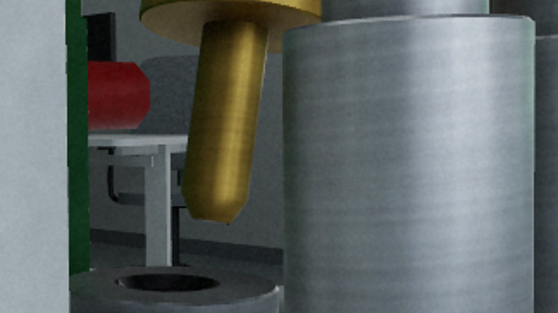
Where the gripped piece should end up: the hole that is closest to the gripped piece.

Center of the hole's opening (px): [166, 282]
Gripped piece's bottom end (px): [210, 221]
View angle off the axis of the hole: 80.0 degrees
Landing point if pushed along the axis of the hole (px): [211, 282]
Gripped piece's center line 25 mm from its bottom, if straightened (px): [209, 14]
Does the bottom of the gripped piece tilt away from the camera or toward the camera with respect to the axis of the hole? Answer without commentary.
Toward
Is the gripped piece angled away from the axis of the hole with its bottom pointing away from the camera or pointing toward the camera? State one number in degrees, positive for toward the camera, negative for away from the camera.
+9.8
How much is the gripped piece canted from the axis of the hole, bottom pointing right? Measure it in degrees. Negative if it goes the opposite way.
-7.9
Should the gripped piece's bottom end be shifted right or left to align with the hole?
Left
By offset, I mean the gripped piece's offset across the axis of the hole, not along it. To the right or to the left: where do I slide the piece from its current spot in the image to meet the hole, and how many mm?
To the left, 5.3 mm
